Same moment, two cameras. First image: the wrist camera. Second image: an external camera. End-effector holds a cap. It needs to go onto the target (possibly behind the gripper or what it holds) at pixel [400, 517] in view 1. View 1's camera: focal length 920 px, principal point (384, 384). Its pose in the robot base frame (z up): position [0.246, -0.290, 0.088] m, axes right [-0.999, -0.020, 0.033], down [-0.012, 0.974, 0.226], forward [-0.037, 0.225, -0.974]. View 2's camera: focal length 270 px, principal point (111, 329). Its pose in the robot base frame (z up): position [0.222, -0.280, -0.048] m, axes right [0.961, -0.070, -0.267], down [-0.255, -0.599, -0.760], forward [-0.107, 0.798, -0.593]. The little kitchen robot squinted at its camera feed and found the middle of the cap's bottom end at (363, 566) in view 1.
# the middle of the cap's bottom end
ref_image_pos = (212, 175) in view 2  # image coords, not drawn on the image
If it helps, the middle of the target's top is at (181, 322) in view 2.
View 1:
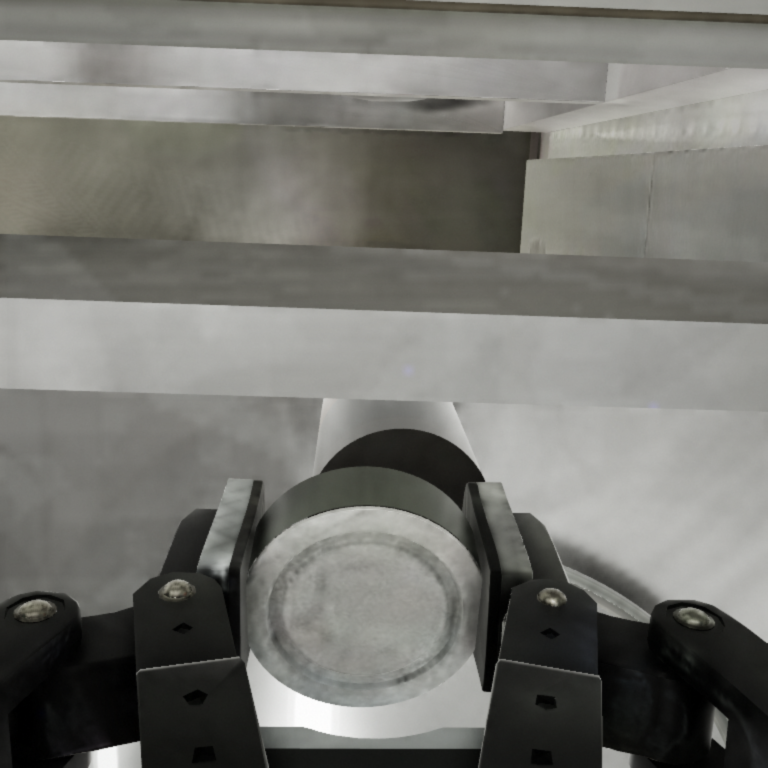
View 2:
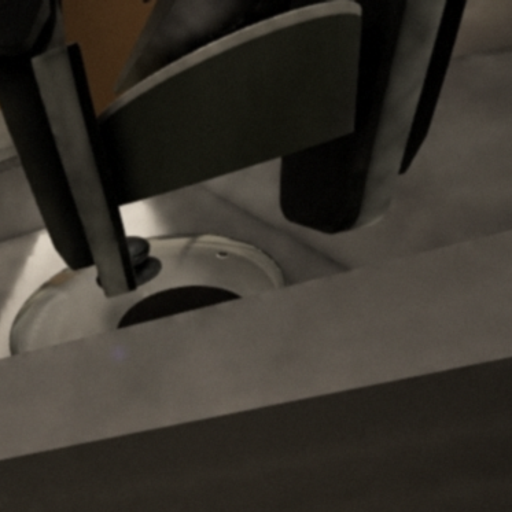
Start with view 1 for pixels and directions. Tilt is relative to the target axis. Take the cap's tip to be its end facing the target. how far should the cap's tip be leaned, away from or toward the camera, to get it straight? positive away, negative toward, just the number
+12°
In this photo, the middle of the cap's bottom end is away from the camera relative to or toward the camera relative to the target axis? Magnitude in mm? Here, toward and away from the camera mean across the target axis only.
6 mm toward
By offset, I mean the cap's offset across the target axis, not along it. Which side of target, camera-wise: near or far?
Near.
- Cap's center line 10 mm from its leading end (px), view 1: (364, 602)
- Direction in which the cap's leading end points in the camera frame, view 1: [-0.04, -0.42, 0.91]
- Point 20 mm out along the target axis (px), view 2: (172, 260)
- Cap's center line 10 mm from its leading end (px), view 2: (204, 112)
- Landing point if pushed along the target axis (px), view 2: (218, 326)
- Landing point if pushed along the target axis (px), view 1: (361, 492)
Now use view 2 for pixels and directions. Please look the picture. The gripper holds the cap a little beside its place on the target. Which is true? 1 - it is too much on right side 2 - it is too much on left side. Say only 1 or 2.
1
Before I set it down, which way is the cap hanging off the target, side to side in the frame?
Right
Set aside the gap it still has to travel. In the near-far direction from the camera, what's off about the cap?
It's too near the camera.
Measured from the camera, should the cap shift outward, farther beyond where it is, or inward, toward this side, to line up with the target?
Outward
